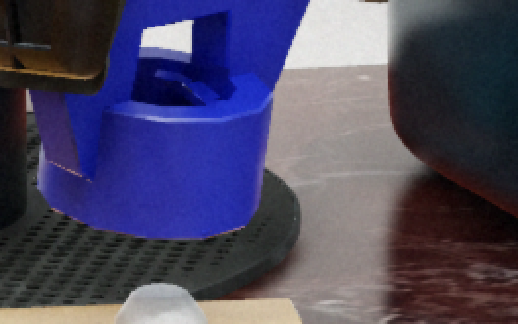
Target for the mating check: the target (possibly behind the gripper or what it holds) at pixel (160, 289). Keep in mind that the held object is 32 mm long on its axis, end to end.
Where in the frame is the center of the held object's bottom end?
[147, 201]
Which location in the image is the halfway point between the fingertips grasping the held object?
[207, 20]
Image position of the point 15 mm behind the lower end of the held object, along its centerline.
[164, 54]
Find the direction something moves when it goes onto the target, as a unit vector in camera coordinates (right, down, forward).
[0.02, 0.94, 0.34]
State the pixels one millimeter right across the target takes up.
10.2
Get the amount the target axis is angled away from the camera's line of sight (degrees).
73 degrees
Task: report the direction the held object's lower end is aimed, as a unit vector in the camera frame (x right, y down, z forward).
[-0.08, 0.90, 0.43]
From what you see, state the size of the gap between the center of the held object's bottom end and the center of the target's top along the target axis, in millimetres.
8.6 mm
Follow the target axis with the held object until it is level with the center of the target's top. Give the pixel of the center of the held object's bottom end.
[147, 286]
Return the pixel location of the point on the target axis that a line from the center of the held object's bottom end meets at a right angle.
[160, 204]
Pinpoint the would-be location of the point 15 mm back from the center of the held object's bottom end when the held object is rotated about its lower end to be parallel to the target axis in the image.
[146, 49]
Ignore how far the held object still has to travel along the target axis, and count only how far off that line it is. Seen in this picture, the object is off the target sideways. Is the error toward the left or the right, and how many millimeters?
Toward the left, 1.2 mm
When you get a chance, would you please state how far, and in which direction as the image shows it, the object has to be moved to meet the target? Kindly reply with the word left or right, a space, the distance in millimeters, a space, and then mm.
right 1.2 mm
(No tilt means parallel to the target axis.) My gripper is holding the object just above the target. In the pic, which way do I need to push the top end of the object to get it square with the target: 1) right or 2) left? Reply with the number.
2
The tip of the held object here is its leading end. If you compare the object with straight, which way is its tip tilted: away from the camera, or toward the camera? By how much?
Away from the camera, 6 degrees
